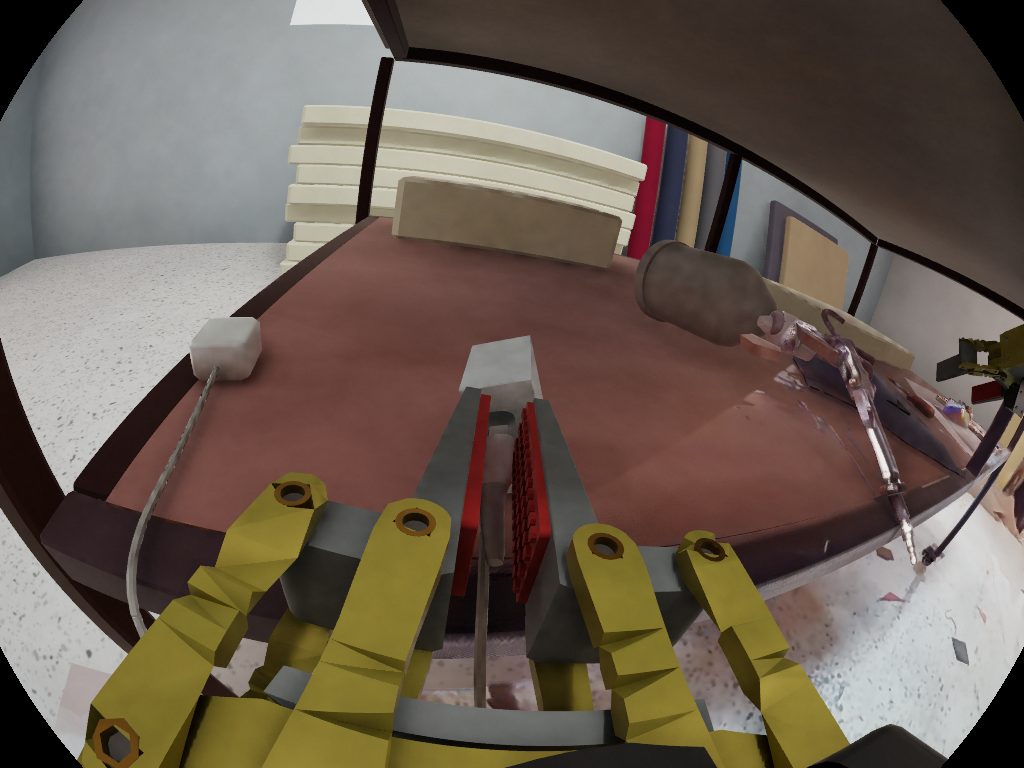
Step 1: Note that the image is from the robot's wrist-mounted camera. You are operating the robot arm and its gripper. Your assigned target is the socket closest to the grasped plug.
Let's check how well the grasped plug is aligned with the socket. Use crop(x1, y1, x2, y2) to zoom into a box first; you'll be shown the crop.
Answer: crop(420, 370, 580, 530)
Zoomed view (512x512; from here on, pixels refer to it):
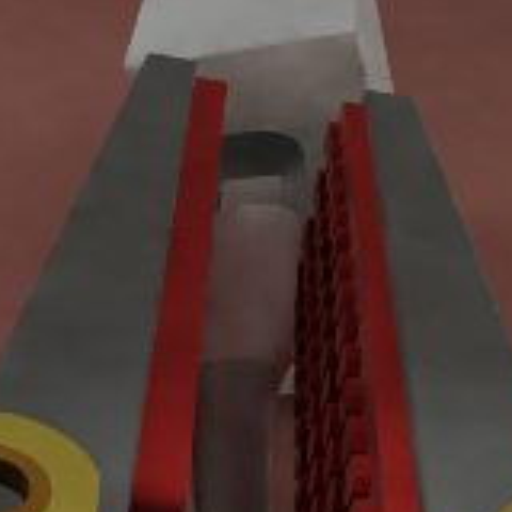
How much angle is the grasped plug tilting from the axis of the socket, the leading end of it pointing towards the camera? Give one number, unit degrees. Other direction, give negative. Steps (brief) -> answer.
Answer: Leading end at [253, 181]
30 mm back along its center line: [240, 405]
If it were straight, that would be at [232, 383]
The difference has a component of 22.5 px away from the camera
At about 8.27 px/mm, that's 22.5 / 8.27 = 2.7 mm
Its tail end leans asin(2.7 / 30) = 5° that way, so its leading end points towards the camera
Answer: 5
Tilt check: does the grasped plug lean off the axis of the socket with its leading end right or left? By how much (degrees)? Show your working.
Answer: Leading end at [253, 181]
30 mm back along its center line: [240, 405]
If it were straight, that would be at [232, 383]
The difference has a component of 9.7 px right
At about 11.77 px/mm, that's 9.7 / 11.77 = 0.8 mm
Its tail end leans asin(0.8 / 30) = 2° that way, so its leading end points left
Answer: Left, 2°
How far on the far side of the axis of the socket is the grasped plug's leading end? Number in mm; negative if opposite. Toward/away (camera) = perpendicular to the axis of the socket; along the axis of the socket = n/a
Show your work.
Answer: Leading end at [253, 181], socket at [248, 165]
Gap along the axis ≈ 11.0 mm
Pushed straight in, it lands at [259, 124]
Its miss has a component of 41.3 px towards the camera
Scale that way ≈ 7.46 px/mm
Offset = 41.3 / 7.46 = 5.5 mm
Answer: -5.5
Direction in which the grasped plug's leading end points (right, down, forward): [0.02, -0.56, 0.83]
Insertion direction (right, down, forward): [0.03, -0.48, 0.88]
